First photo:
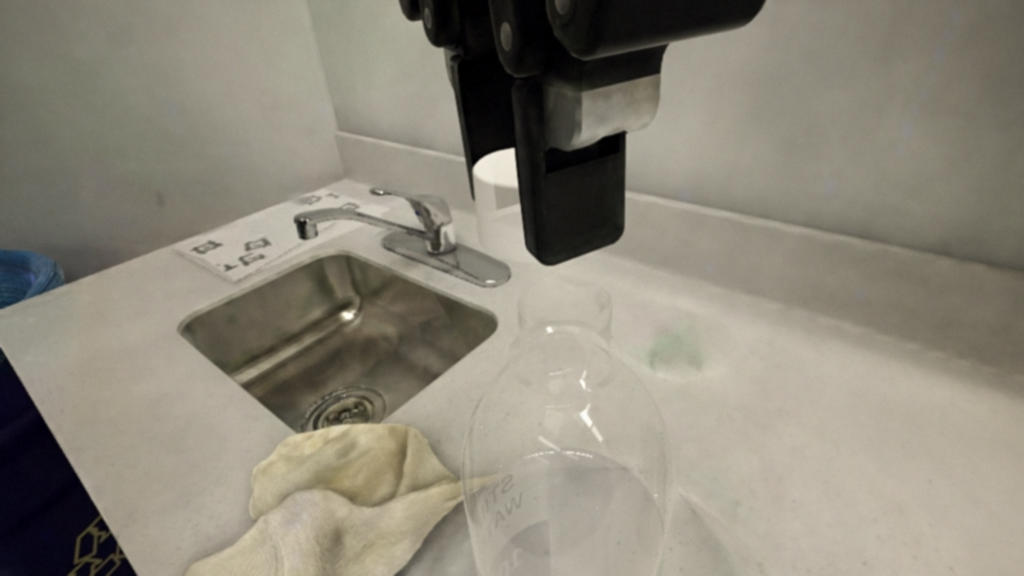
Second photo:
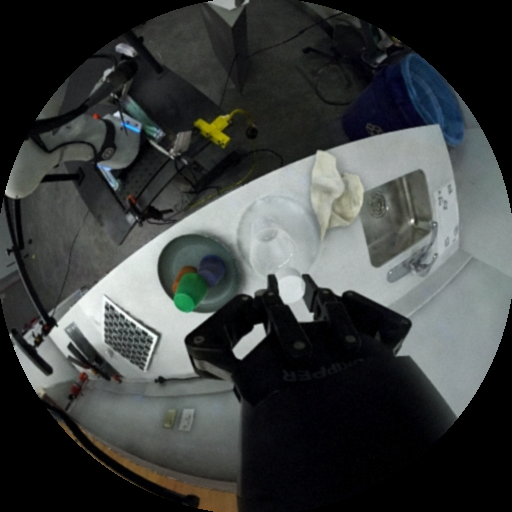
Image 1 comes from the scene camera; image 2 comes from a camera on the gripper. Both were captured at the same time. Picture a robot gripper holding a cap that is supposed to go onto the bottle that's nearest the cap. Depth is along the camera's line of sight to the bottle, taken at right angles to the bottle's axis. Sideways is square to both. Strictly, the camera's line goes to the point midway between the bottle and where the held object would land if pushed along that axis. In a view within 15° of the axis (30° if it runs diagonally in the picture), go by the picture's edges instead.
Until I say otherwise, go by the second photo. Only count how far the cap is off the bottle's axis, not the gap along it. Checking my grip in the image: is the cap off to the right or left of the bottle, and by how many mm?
Right, 5 mm
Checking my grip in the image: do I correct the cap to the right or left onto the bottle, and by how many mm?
Left, 5 mm
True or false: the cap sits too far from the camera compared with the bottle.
False
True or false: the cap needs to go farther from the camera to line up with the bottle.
True
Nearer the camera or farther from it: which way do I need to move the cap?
Farther from it.
